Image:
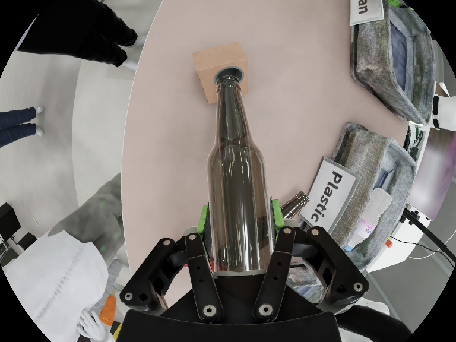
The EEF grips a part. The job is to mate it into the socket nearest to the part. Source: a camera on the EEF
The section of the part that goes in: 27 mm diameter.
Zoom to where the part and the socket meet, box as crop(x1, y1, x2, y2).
crop(170, 50, 310, 190)
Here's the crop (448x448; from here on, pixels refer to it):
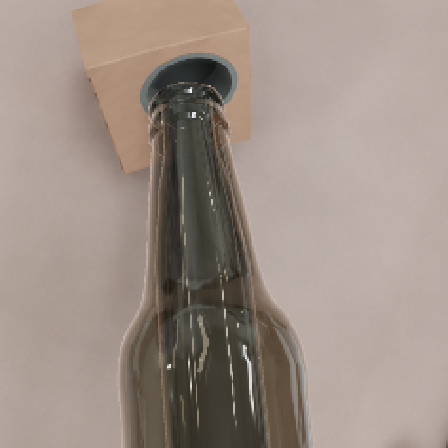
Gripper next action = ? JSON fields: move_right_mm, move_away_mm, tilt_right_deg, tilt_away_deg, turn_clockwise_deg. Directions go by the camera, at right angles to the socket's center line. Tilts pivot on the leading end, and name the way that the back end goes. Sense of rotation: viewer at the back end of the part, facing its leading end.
{"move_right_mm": 3.0, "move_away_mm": -1.5, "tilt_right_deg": 11, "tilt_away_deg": -2, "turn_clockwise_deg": 0}
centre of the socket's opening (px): (189, 89)
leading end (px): (185, 103)
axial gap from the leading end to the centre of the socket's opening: 4.4 mm
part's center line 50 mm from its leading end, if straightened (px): (229, 219)
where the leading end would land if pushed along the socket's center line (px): (182, 95)
